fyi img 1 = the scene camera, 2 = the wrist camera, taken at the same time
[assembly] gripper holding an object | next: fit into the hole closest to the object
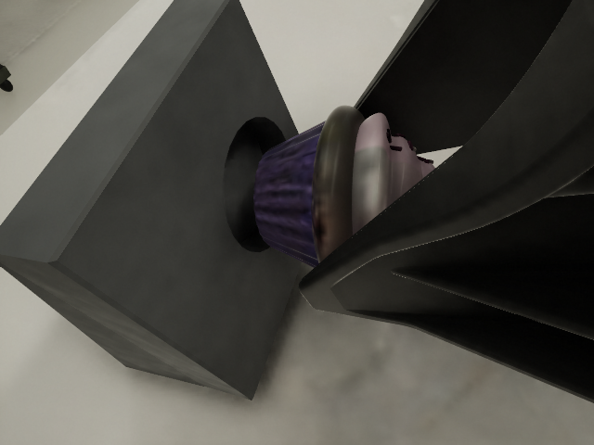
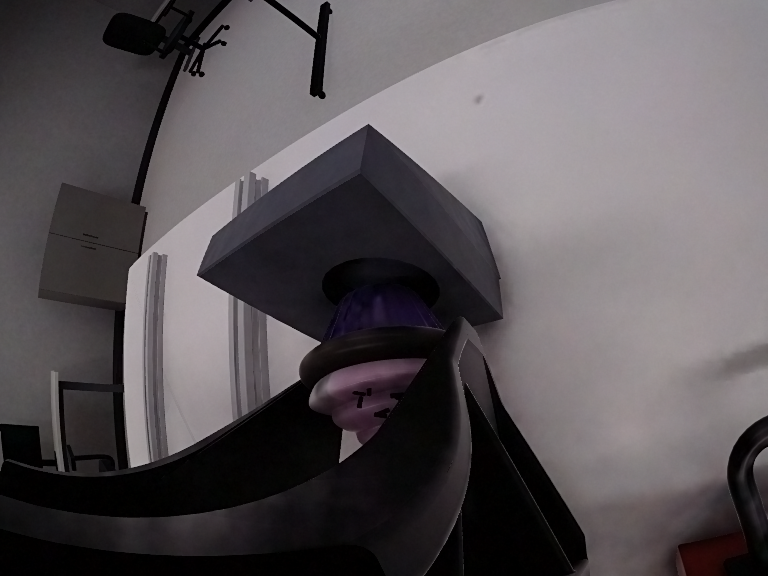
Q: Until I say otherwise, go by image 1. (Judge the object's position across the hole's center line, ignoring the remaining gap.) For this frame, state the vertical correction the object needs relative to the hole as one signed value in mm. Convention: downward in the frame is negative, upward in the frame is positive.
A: +3.7 mm

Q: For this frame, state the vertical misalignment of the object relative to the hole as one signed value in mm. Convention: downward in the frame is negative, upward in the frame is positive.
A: -3.7 mm

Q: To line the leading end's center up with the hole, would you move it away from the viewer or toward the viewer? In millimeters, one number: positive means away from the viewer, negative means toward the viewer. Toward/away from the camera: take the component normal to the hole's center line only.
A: -0.6

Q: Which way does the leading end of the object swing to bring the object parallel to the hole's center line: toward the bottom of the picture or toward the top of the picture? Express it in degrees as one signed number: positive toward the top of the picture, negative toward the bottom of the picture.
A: 3

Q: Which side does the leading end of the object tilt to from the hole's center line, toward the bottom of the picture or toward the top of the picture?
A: Down

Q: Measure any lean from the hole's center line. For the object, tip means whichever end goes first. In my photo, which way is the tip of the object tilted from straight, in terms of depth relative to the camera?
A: Toward the camera

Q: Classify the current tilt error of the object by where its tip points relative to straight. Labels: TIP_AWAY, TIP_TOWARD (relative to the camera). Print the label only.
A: TIP_TOWARD
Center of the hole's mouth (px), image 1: (262, 185)
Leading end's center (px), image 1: (269, 198)
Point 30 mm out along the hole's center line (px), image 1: (355, 190)
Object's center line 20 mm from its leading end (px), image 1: (333, 197)
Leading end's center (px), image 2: (378, 303)
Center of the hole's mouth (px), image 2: (380, 292)
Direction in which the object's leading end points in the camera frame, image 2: [-0.11, -0.84, 0.53]
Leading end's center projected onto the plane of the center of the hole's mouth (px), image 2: (379, 298)
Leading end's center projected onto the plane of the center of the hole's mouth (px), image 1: (263, 197)
